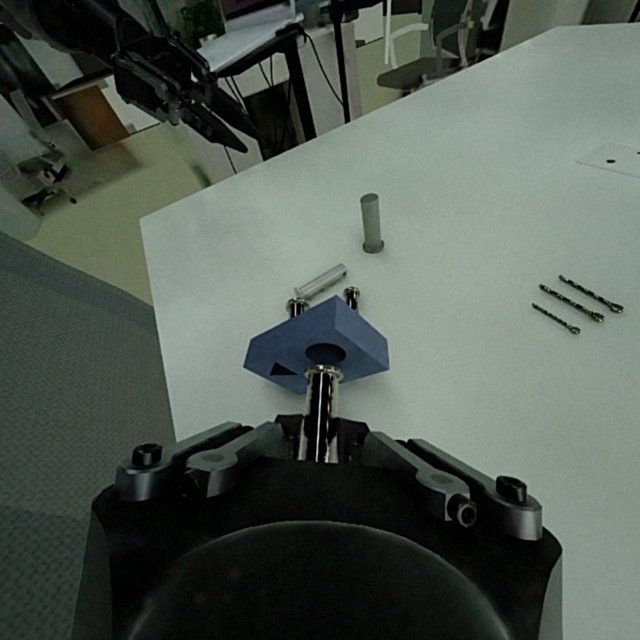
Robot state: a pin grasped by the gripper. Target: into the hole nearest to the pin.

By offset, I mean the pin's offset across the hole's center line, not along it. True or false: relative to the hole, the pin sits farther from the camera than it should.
True
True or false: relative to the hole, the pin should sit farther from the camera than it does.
False
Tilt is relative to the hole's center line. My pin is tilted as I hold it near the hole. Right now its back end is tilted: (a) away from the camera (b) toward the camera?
a
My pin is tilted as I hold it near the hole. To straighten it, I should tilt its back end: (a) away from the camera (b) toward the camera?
b
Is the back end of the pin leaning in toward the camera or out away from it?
away
